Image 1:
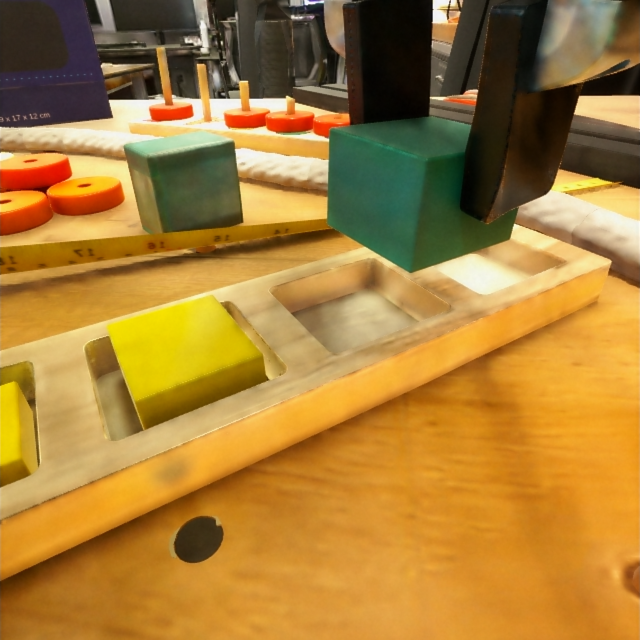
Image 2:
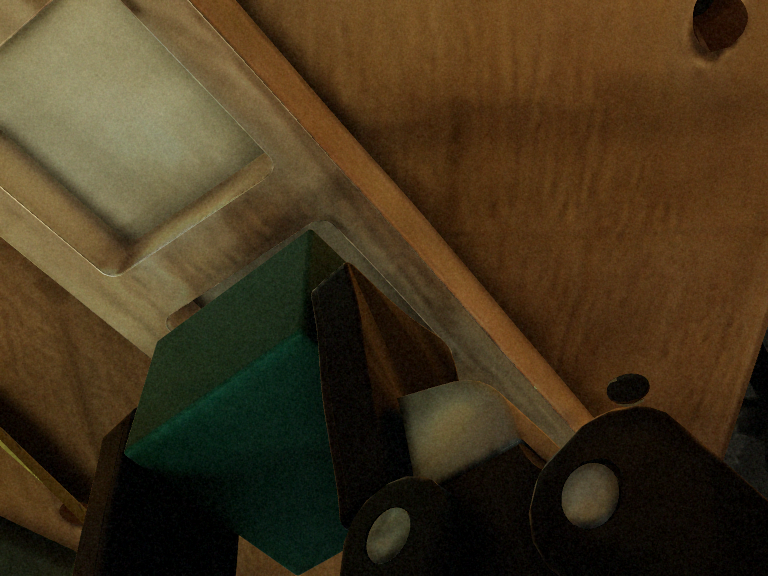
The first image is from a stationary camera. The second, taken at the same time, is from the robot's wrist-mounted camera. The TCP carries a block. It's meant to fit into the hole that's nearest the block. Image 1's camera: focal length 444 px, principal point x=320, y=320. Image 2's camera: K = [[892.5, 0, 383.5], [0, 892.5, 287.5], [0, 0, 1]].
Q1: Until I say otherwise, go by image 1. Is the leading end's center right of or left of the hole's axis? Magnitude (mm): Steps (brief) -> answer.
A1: Leading end at x=415, y=232, hole at x=356, y=297
Gap along the axis ≈ 20.6 mm
Pushed straight in, it lands at x=408, y=302
Its miss has a component of 52.3 px right
Scale that way ≈ 3.57 px/mm
Offset = 52.3 / 3.57 = 14.6 mm
Answer: right, 14.6 mm
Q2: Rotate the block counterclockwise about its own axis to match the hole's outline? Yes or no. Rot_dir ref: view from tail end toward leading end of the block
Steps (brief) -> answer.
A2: Across its leading end, its midline runs from x=375, y=213 to x=464, y=256
Matched to the hole, that would run from x=377, y=212 to x=461, y=257
So it's rolled about 3° counterclockwise
Answer: no
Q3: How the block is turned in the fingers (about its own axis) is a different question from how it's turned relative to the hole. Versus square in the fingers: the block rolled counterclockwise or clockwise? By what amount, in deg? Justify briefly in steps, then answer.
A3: Across its leading end, its midline runs from x=375, y=213 to x=464, y=256
Square in the fingers, that would run from x=376, y=213 to x=463, y=257
So it's rolled about 1° counterclockwise
Answer: counterclockwise, 1 degree
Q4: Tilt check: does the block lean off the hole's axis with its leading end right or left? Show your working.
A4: Leading end at x=415, y=232
20 mm back along its center line: x=427, y=151
If it were straight, that would be at x=424, y=150
The difference has a component of 3.6 px right
At about 4.46 px/mm, that's 3.6 / 4.46 = 0.8 mm
Its tail end leans asin(0.8 / 20) = 2° that way, so its leading end points left
Answer: left
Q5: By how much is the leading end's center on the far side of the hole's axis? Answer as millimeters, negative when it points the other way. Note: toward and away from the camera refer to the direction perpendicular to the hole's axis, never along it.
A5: -0.6
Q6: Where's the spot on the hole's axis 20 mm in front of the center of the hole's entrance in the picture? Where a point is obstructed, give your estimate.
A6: x=358, y=232
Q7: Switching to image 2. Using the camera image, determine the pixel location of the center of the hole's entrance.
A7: x=311, y=339
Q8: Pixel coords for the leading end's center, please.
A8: x=308, y=354
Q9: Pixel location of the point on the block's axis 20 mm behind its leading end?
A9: x=299, y=447
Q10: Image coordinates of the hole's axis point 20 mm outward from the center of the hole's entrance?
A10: x=305, y=418
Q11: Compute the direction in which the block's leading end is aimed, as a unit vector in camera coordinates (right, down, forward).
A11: [-0.01, -0.57, 0.82]
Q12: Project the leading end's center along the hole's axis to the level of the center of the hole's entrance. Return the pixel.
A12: x=314, y=275
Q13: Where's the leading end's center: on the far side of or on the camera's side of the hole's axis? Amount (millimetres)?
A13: camera's side, 14.7 mm
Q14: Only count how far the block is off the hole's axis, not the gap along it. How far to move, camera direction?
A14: 14.7 mm away from the camera.
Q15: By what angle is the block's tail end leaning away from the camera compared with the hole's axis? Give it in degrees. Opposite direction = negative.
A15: -2
